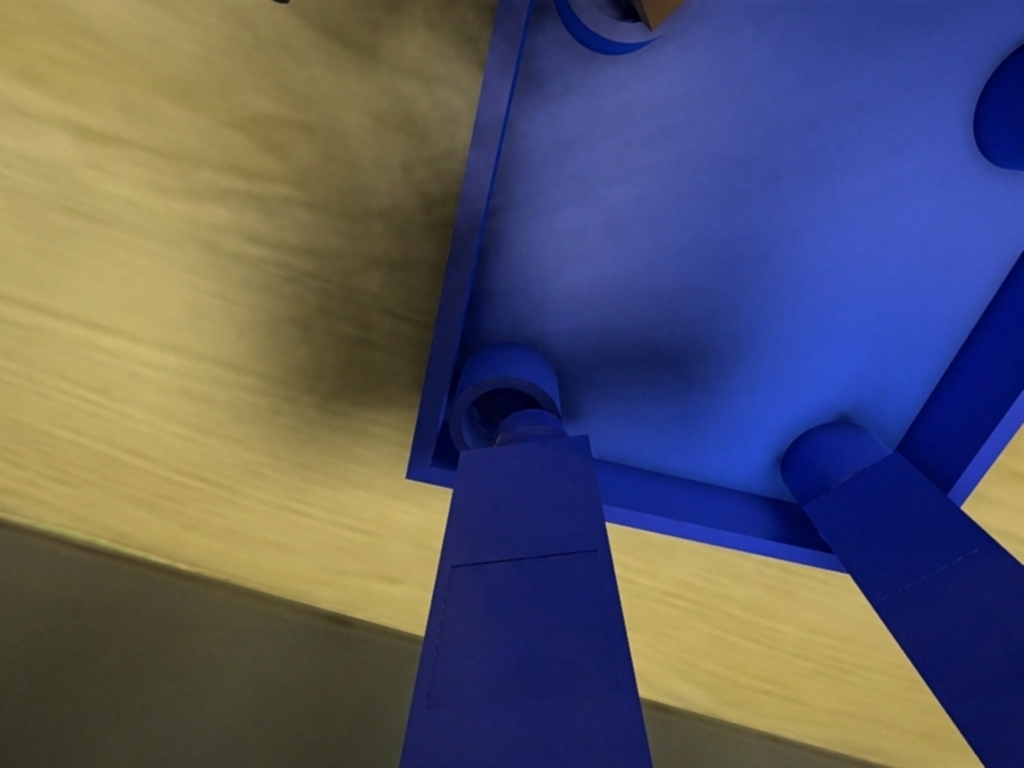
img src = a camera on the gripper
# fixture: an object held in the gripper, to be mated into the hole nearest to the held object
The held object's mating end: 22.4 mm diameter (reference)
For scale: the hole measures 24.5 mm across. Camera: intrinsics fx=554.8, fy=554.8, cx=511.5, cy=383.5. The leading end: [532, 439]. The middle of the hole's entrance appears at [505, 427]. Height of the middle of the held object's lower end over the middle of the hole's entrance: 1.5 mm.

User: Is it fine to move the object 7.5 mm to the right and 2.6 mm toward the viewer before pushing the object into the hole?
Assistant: Not yet. That move goes the wrong way. Move the object 7.5 mm to the left and 2.6 mm toward the viewer. Then push it straight in.
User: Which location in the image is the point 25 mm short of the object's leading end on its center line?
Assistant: [533, 494]
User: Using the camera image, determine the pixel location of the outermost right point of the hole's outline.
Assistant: [549, 429]
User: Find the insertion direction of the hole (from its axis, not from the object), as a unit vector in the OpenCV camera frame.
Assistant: [0.03, -0.43, 0.90]
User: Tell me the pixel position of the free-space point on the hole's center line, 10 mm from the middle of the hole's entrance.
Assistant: [504, 446]
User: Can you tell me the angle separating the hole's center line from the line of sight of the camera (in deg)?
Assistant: 30 degrees
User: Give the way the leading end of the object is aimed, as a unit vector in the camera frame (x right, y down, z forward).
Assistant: [0.02, -0.44, 0.90]
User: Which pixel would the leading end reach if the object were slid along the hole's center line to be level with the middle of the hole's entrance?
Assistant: [532, 436]
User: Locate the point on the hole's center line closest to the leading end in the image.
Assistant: [505, 430]
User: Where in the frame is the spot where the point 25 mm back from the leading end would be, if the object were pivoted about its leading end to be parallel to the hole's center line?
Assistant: [532, 493]
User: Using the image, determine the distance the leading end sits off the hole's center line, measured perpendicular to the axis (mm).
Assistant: 7.9 mm
